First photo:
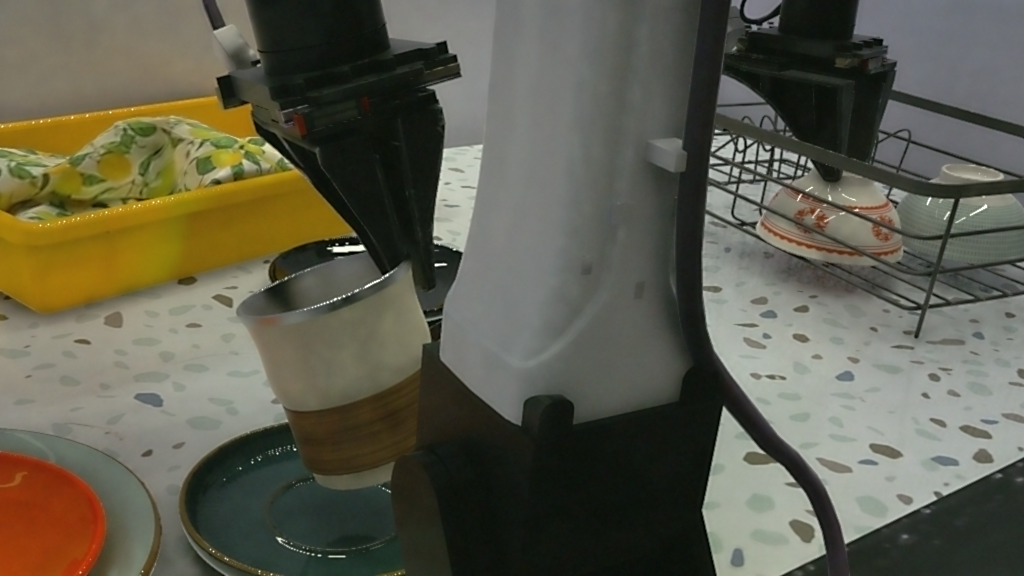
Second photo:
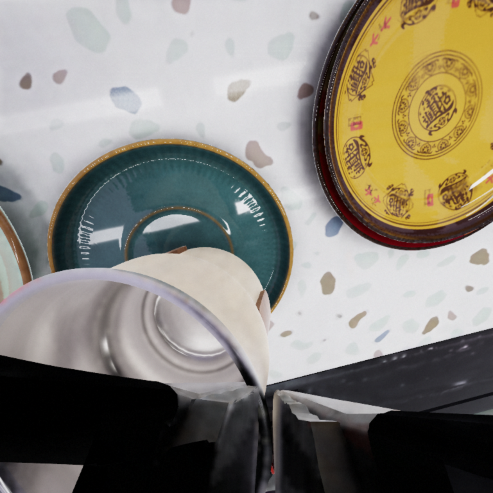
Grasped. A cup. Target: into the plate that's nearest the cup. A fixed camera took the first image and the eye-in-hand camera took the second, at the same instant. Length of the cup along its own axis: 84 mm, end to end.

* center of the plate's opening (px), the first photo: (338, 489)
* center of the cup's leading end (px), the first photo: (384, 454)
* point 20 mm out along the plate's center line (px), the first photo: (339, 451)
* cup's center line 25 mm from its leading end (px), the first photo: (366, 404)
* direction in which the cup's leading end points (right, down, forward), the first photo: [0.28, 0.92, 0.26]
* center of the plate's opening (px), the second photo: (179, 266)
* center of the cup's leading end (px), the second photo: (207, 304)
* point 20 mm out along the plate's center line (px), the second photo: (175, 282)
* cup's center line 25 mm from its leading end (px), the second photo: (192, 324)
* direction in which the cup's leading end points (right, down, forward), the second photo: [0.14, -0.14, 0.98]
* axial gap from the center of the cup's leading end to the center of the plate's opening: 22.4 mm
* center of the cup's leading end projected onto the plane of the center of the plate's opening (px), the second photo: (207, 283)
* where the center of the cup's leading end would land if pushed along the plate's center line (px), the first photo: (382, 497)

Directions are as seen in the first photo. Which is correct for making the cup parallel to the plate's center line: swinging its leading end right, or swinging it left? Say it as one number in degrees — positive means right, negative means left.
-20.1

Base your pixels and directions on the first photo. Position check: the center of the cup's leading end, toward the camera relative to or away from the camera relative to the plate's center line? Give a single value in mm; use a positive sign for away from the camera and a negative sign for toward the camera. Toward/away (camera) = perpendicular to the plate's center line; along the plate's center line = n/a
-6.7

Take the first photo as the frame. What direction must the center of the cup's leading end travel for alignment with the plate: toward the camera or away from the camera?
away

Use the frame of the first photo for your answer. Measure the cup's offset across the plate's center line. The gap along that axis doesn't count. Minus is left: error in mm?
20.0 mm

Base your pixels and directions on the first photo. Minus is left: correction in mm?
-20.0 mm

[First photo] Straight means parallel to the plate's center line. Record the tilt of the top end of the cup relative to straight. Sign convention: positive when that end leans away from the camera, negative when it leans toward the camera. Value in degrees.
7.6°

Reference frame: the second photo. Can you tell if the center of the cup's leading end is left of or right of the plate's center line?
right
